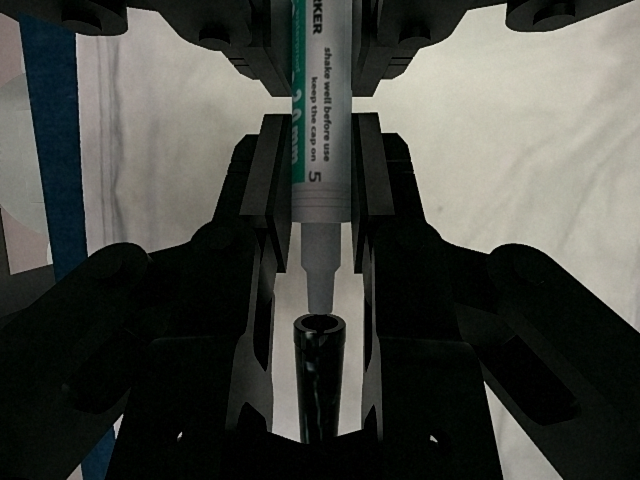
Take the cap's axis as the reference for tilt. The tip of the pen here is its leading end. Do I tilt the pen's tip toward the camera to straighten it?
No.
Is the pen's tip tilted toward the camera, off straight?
Yes.
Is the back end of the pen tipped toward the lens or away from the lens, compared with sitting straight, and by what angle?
Away from the lens, 6°
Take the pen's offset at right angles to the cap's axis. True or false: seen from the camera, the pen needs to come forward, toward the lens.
False
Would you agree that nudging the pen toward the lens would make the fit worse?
Yes
